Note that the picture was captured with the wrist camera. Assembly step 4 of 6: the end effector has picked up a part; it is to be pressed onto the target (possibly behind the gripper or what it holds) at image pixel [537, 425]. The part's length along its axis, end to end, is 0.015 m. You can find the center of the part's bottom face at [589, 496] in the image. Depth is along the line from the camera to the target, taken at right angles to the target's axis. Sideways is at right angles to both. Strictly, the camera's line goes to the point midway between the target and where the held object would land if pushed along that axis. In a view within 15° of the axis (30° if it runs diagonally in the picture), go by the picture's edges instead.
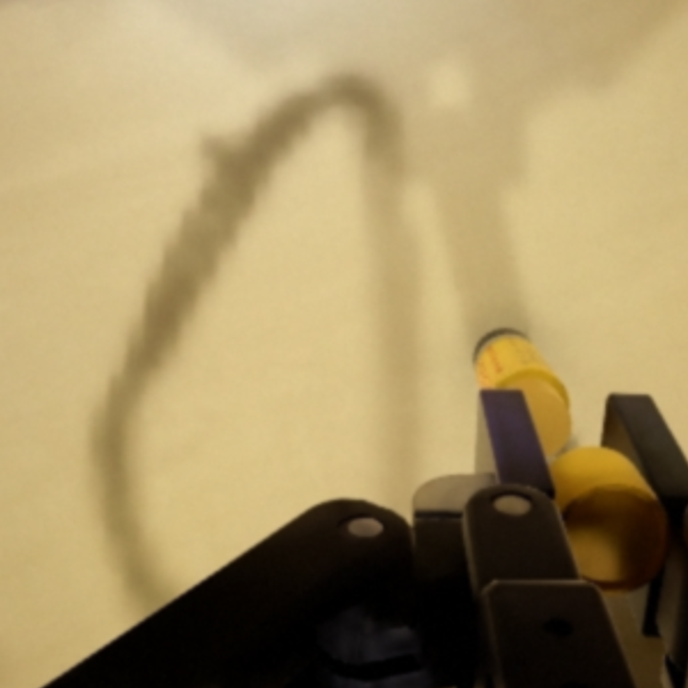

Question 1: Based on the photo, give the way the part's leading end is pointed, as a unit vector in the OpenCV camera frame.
[0.00, -0.21, 0.98]

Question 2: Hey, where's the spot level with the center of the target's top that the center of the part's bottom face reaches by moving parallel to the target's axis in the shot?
[560, 443]

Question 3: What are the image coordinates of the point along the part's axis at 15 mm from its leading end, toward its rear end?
[612, 540]

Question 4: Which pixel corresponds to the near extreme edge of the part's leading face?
[565, 451]

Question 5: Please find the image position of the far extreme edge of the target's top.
[553, 454]

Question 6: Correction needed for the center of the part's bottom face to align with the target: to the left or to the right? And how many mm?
left, 1.9 mm

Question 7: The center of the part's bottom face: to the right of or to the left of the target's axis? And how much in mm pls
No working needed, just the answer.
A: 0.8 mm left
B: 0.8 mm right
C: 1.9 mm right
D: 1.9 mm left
C

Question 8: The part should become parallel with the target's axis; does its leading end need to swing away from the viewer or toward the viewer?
away

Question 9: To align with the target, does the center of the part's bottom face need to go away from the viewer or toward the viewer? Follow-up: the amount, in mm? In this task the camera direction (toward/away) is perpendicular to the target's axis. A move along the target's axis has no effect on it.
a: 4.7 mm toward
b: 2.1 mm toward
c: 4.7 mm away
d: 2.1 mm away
a

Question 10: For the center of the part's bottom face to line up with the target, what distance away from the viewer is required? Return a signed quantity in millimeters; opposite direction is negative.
-4.7
